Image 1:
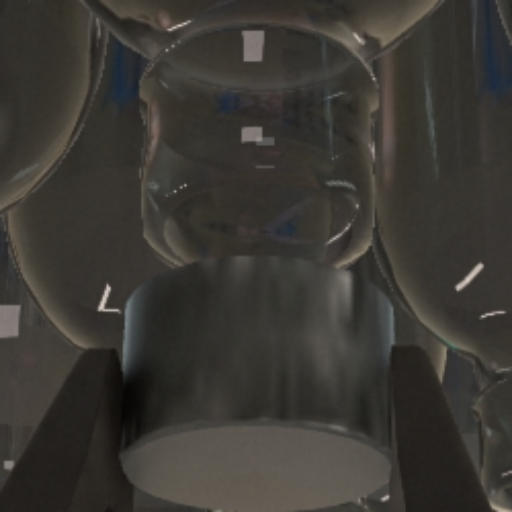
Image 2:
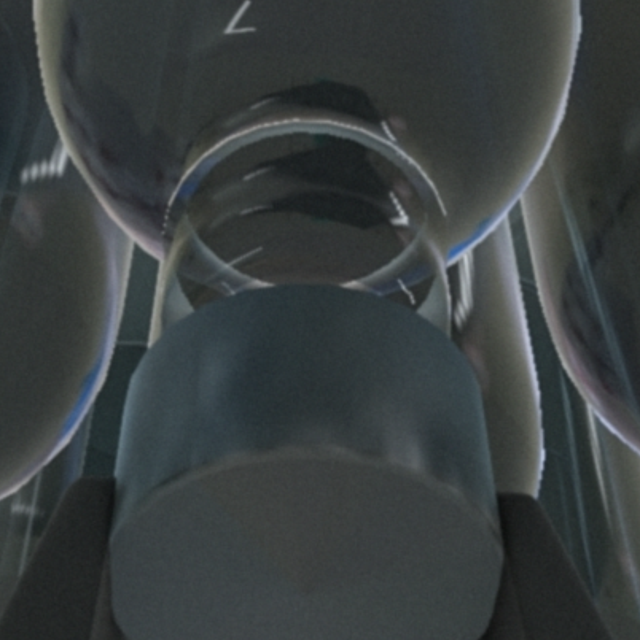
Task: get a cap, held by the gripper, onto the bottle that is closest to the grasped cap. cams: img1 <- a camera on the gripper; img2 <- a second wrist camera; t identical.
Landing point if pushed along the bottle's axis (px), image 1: [260, 242]
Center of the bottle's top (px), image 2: [304, 367]
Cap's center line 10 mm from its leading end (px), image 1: [258, 408]
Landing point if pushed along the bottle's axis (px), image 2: [305, 351]
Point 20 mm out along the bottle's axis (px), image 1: [257, 409]
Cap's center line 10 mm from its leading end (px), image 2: [304, 521]

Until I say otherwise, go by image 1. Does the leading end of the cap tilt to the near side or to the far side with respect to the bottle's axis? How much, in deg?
Near side, 1 degree
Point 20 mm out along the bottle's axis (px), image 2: [303, 548]
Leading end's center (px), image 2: [304, 426]

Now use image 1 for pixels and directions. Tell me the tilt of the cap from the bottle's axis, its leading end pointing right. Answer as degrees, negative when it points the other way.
0
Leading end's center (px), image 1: [259, 319]

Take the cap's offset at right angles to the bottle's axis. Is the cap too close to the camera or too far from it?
Too far
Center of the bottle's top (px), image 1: [258, 234]

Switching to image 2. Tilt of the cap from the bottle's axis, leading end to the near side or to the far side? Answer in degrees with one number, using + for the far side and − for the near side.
1
